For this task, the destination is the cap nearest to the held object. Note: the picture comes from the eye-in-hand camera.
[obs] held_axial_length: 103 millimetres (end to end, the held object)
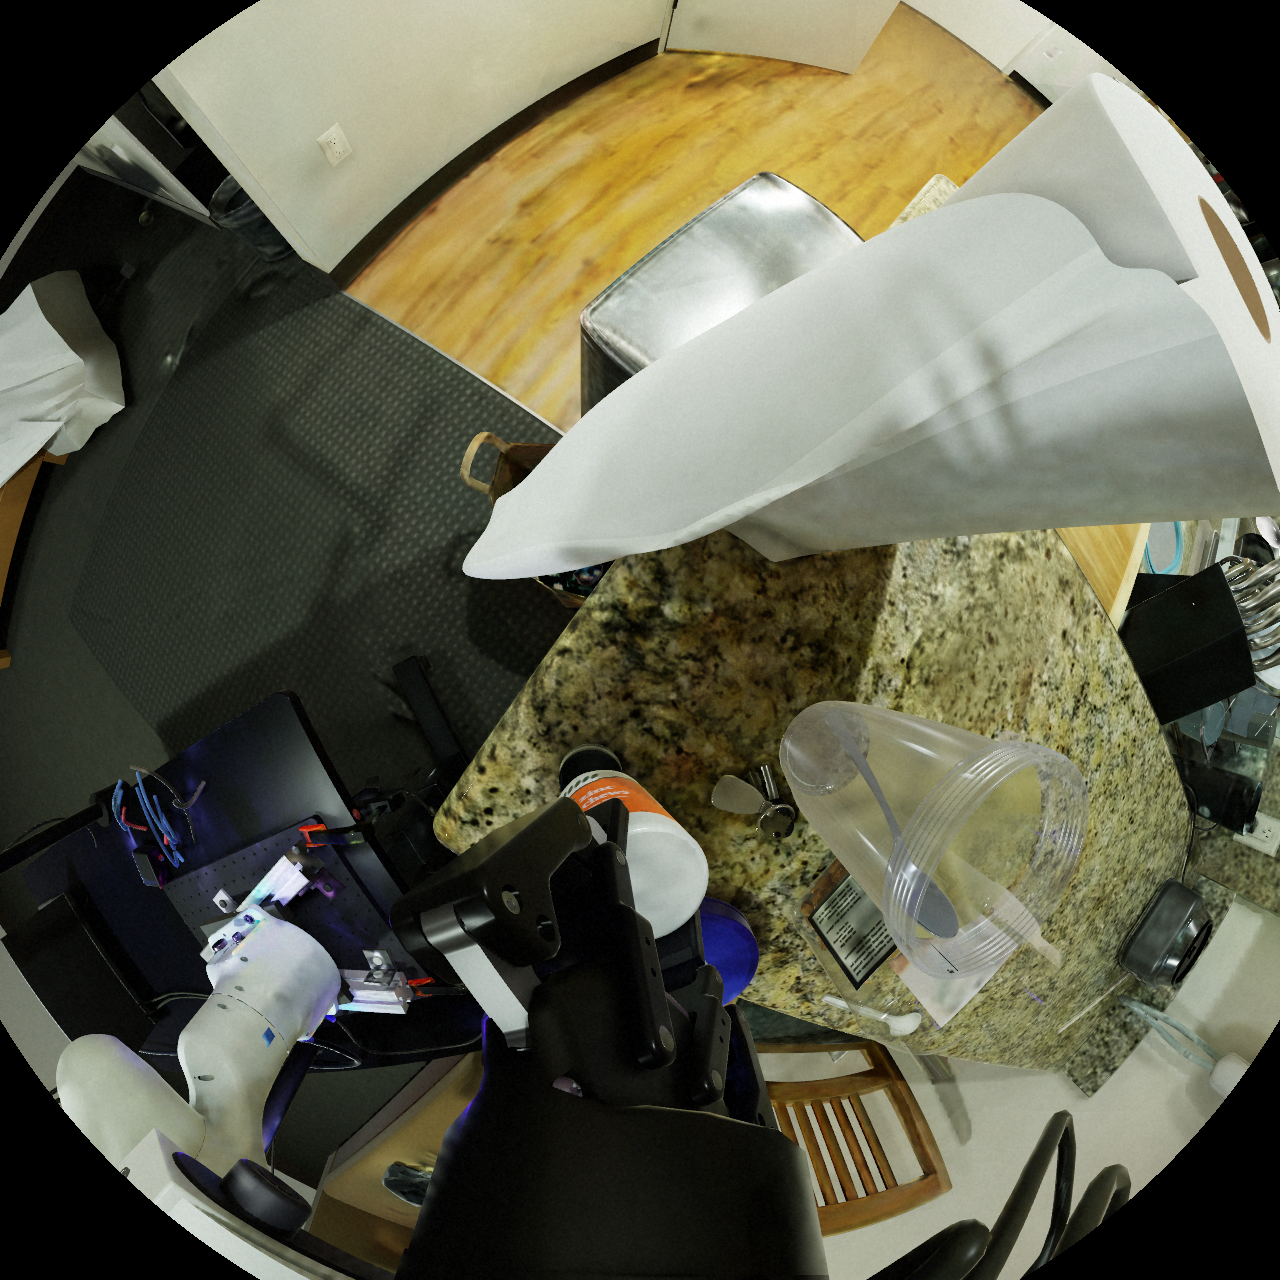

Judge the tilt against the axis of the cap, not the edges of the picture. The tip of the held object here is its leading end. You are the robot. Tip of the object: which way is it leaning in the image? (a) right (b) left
b

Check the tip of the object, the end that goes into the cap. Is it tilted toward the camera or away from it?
Away from it

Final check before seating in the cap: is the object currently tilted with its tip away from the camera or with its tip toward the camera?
It is tilted with its tip 6° away from the camera.

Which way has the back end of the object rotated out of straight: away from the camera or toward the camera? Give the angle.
Toward the camera, 6°

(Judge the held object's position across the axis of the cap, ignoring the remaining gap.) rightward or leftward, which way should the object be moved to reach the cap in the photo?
leftward

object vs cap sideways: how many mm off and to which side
1.6 mm, right

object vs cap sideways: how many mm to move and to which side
1.6 mm, left
